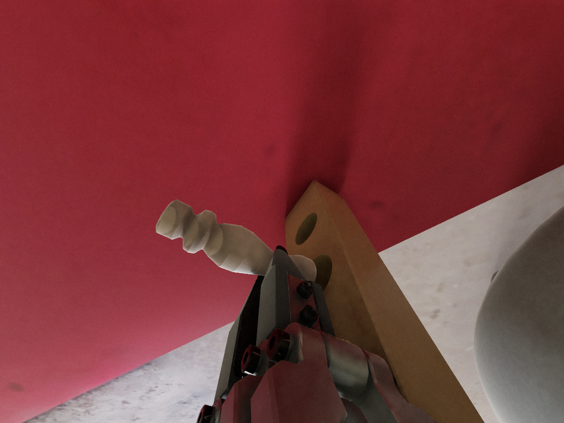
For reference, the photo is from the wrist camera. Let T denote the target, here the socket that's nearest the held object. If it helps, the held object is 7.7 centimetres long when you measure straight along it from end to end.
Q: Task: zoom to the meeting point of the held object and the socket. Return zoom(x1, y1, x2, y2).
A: zoom(150, 150, 420, 420)
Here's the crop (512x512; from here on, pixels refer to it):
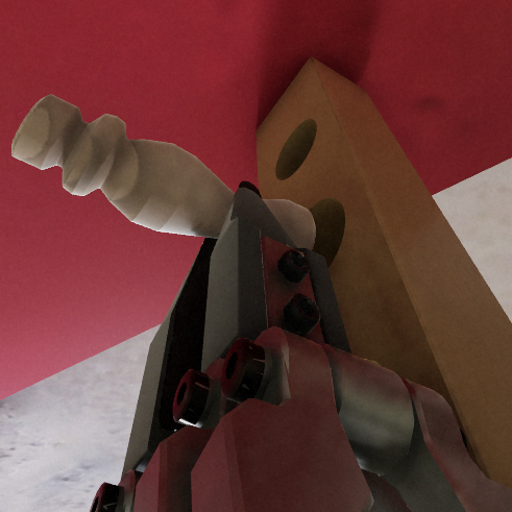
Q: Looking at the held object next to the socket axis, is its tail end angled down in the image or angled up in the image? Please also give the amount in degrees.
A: 1.2 deg up
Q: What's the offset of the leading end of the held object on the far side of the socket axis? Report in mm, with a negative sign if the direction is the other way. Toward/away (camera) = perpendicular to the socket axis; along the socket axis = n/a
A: -6.5
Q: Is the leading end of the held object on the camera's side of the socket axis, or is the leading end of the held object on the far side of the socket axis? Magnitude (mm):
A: 6.5 mm to the camera's side
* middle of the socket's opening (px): (313, 240)
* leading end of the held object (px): (293, 248)
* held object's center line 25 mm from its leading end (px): (217, 210)
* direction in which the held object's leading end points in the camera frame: [0.84, 0.49, 0.25]
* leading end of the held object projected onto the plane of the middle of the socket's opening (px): (318, 260)
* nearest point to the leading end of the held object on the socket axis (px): (290, 229)
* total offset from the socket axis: 8.0 mm
